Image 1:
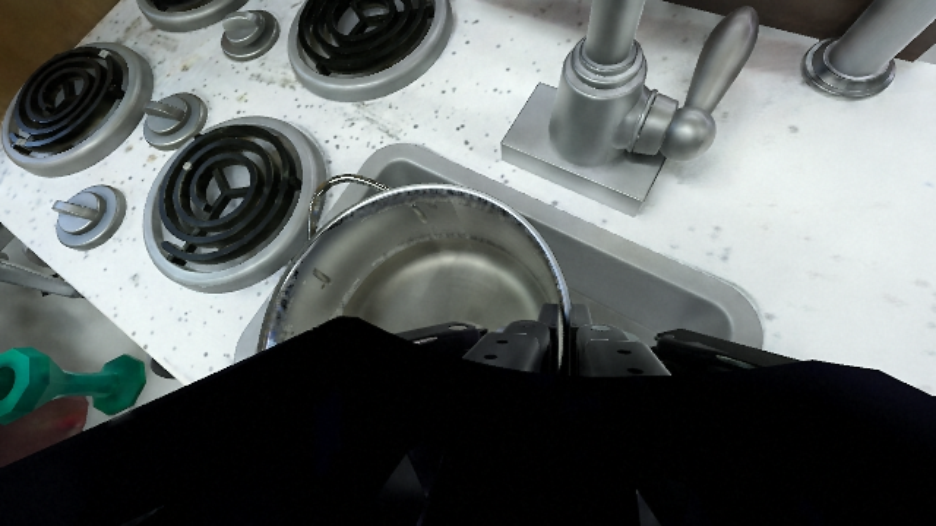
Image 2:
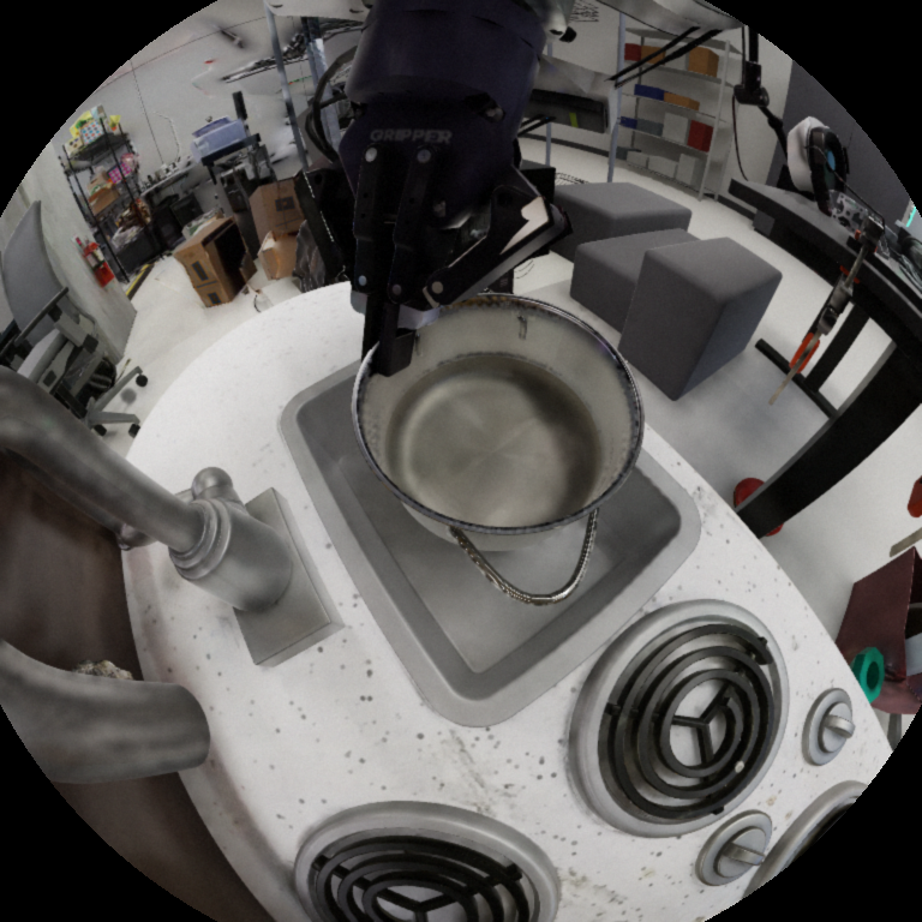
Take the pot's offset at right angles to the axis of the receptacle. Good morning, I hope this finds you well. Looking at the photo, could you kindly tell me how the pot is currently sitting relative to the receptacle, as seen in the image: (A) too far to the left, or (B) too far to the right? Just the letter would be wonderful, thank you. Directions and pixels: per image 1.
A

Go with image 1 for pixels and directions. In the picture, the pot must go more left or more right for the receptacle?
More right

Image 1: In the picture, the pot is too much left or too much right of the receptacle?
Too much left

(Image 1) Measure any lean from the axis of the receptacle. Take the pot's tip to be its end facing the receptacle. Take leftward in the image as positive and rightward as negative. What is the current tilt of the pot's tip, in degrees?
-5°

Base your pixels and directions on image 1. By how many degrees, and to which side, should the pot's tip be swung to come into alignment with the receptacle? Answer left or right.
5 degrees, left

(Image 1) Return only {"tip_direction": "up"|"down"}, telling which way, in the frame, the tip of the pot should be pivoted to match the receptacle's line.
{"tip_direction": "up"}

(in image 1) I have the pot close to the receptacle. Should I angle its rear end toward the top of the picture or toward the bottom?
Bottom

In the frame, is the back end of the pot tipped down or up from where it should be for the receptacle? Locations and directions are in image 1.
up

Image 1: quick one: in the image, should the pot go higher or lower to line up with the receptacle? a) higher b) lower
a
